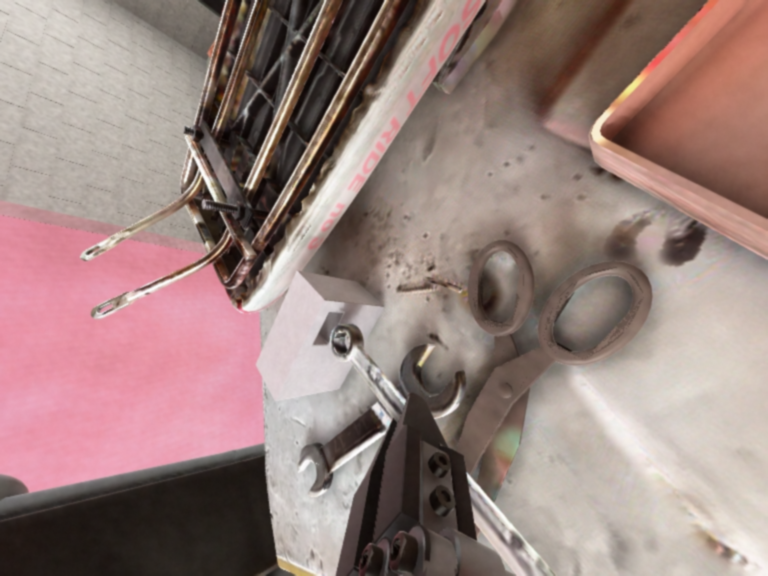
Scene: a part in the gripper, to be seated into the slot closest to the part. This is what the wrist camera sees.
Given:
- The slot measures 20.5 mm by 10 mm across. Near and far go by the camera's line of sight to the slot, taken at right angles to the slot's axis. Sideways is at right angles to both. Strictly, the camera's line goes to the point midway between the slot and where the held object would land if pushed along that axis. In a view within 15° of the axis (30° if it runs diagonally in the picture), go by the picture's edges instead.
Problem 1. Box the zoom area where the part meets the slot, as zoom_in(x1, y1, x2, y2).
zoom_in(280, 250, 430, 400)
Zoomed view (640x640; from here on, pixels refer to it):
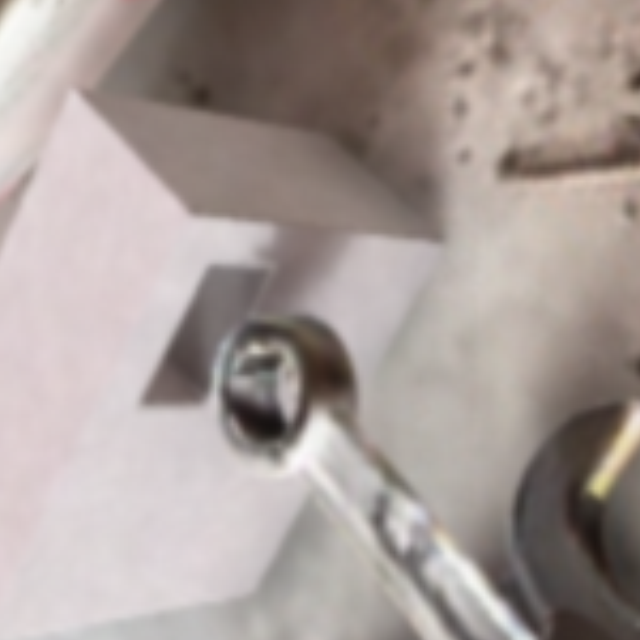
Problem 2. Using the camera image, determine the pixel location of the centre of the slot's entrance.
[206, 336]
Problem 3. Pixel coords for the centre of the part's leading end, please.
[244, 344]
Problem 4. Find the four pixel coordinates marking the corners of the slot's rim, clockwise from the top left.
[208, 264], [272, 268], [204, 403], [138, 405]
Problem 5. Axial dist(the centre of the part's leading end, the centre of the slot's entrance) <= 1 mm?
No
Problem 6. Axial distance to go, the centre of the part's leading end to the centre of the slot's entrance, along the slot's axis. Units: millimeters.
4.2 mm
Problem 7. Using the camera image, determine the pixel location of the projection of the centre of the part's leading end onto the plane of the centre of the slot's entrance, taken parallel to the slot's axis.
[226, 324]
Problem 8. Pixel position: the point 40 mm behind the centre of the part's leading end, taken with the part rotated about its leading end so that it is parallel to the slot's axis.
[449, 579]
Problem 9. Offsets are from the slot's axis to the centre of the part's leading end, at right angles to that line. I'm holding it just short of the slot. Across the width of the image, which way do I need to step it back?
To the left.
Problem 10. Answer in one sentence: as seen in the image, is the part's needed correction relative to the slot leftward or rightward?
Its needed correction is leftward.
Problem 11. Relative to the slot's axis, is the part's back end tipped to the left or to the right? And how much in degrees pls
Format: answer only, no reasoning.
Left, 1°
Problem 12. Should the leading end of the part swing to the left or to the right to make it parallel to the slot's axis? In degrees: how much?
Left, 1°
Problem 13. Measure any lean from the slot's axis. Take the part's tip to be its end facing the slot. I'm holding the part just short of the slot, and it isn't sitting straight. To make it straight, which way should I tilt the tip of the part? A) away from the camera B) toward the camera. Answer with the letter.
A
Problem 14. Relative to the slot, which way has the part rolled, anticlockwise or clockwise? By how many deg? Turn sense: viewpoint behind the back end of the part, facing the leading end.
Anticlockwise, 6°
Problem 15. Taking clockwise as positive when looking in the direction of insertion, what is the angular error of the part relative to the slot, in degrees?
-6°
